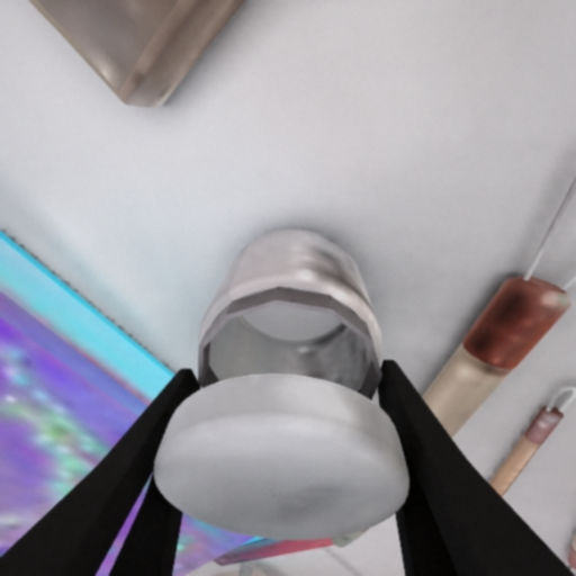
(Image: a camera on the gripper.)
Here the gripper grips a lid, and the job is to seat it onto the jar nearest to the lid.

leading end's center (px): (282, 450)
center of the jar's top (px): (287, 379)
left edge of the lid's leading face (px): (169, 442)
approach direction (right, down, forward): [0.05, -0.49, 0.87]
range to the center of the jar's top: 9.1 cm
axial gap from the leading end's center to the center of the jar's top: 14.9 mm
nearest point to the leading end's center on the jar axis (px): (284, 424)
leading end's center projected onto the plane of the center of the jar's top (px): (285, 403)

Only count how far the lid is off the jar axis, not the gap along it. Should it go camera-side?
Yes.

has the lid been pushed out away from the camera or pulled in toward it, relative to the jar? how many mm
pushed out away from the camera, 10.8 mm

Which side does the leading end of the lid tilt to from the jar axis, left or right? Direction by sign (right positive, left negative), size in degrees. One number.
-1

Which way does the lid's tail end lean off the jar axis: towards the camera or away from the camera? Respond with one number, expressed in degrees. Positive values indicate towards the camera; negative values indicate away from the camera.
-4

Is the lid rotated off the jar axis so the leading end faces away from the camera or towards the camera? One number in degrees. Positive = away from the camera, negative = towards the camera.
-4
